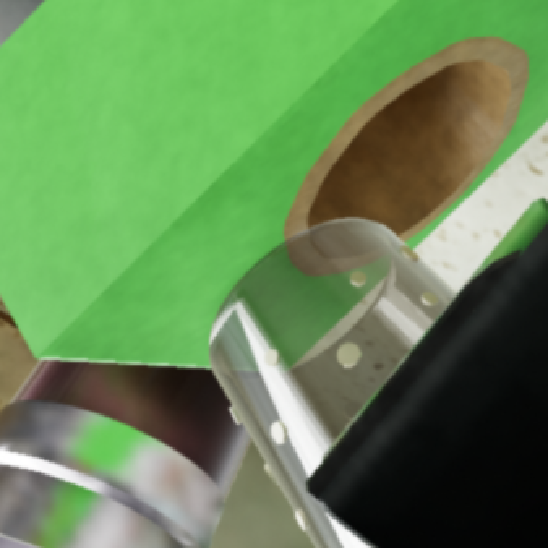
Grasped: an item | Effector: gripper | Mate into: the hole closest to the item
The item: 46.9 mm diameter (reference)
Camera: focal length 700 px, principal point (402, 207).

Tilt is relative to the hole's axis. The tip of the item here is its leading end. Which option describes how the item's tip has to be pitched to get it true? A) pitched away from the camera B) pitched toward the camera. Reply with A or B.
B

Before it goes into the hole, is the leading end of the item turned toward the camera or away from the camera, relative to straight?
away

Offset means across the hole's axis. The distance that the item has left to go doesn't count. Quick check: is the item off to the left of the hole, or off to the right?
It's off to the left.

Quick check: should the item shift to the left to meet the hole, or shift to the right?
It should shift to the right.

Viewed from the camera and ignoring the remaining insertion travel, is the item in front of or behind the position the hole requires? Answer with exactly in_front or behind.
behind

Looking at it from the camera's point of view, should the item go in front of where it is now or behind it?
front

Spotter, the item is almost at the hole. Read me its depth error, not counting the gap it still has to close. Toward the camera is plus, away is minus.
-5.6 mm
